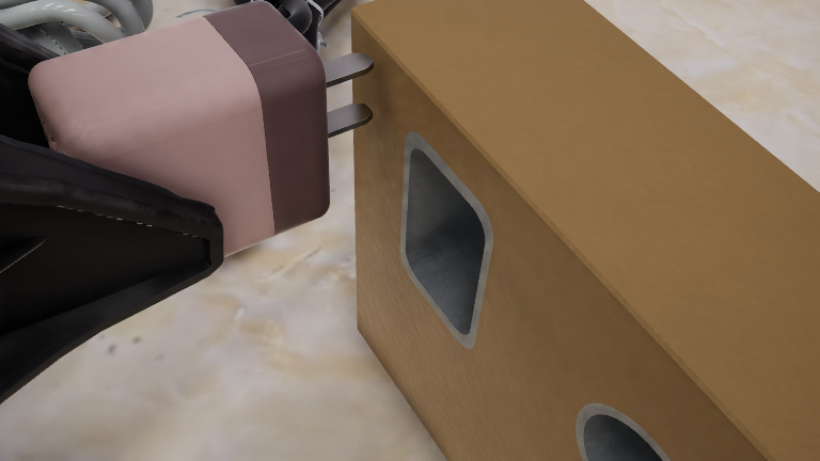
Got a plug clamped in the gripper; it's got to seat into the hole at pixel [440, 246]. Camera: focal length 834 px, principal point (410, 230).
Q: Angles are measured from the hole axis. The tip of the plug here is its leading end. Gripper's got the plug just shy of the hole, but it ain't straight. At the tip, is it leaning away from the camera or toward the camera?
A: Away
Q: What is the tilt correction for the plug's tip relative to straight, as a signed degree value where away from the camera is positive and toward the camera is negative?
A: -3°
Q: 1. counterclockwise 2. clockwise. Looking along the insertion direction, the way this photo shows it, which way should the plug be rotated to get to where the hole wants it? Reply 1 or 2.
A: 2
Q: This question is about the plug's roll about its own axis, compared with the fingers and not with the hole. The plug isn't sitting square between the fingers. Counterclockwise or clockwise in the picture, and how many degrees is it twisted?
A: Counterclockwise, 5°
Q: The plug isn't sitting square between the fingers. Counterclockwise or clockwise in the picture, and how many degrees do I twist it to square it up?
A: Clockwise, 5°
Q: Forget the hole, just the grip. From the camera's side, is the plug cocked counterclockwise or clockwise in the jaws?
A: counterclockwise
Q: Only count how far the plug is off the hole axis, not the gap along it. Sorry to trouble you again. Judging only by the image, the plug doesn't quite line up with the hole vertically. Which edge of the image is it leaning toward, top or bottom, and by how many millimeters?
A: Top, 37.0 mm
